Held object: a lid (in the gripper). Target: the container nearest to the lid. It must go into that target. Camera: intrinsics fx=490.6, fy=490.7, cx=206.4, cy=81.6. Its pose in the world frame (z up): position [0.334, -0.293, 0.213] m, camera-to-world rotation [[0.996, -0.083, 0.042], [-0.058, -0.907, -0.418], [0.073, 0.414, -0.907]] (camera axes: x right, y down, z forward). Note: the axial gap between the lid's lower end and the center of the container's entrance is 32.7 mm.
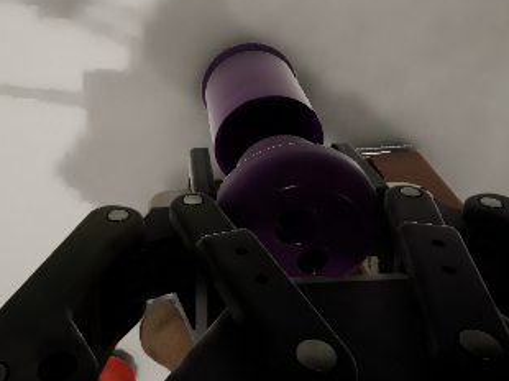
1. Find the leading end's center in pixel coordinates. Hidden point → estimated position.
(280, 174)
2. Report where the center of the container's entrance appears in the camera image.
(269, 145)
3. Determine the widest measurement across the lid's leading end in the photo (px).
92
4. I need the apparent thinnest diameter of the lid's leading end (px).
75
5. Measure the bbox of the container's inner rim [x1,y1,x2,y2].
[218, 99, 319, 187]
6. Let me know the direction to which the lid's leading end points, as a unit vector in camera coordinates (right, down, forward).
[-0.05, -0.41, 0.91]
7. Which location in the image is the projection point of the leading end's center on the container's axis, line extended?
(288, 198)
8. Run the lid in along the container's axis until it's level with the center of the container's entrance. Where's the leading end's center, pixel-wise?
(262, 123)
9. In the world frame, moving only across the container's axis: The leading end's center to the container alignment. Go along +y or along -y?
-y
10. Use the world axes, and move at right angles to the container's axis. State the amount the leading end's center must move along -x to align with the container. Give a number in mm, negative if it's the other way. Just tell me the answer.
-2.6
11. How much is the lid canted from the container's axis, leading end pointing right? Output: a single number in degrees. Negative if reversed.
1
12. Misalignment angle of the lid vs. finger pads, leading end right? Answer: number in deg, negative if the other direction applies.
0
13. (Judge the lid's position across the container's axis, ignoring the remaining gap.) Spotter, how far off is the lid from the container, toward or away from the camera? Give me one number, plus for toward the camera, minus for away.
+10.0 mm
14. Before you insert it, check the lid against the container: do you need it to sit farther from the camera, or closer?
Farther
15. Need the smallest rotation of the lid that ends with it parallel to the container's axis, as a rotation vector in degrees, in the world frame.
[0, 1, 0]
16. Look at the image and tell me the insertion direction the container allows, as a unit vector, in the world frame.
[0.00, 0.00, -1.00]
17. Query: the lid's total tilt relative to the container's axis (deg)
1
